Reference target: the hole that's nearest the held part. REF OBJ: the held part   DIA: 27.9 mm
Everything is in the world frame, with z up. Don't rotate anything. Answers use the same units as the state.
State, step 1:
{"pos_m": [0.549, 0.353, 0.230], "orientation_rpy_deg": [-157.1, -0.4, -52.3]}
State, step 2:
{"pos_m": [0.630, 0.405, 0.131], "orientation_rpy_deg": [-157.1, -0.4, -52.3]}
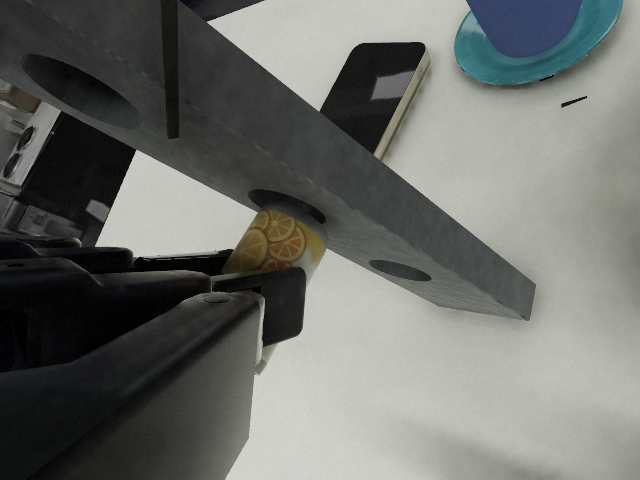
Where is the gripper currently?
[0.630, 0.405, 0.131]
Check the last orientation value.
[-157.1, -0.4, -52.3]
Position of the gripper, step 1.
[0.549, 0.353, 0.230]
